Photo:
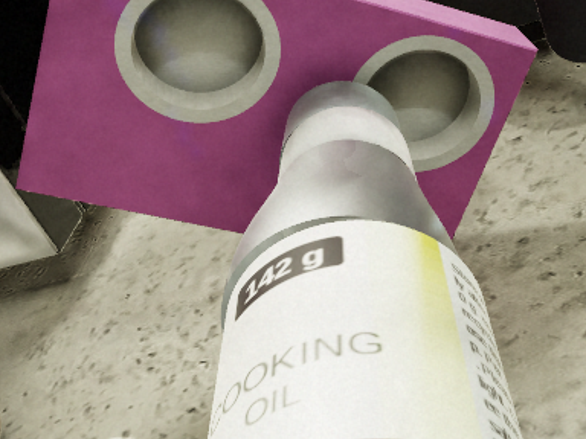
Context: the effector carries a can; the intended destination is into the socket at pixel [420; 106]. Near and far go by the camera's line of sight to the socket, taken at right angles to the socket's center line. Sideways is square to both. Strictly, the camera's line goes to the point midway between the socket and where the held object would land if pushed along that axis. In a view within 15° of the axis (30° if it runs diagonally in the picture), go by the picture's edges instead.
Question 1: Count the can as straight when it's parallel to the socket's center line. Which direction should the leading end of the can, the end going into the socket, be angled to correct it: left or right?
left
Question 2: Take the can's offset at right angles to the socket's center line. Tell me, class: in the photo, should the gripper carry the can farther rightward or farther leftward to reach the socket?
It should carry it farther rightward.
